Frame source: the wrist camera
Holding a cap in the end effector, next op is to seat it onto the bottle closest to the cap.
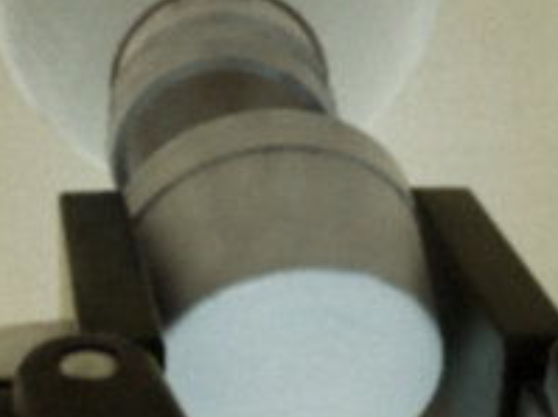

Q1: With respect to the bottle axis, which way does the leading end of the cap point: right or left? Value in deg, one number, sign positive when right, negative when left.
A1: -4.1

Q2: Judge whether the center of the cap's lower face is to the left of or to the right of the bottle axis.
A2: right

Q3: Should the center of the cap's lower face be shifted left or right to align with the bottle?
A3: left

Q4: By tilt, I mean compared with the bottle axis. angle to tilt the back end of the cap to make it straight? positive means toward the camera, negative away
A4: +12.4°

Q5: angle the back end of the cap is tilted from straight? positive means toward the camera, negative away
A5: -12.4°

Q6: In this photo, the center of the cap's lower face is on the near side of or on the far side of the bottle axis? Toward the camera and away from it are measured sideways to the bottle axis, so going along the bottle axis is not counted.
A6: far side

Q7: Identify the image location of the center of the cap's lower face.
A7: (260, 229)

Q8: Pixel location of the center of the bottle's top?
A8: (224, 160)

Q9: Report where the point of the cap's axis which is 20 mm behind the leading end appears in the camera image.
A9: (289, 359)

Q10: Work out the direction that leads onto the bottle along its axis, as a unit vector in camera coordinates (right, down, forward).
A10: [0.07, -0.47, 0.88]

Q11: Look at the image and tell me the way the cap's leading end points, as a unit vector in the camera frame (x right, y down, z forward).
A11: [-0.03, -0.64, 0.77]

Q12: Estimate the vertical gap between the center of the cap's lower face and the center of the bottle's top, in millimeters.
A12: 7.7 mm

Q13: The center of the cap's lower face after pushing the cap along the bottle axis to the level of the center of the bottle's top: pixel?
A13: (256, 197)

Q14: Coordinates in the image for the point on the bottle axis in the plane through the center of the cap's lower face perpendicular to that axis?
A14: (227, 191)
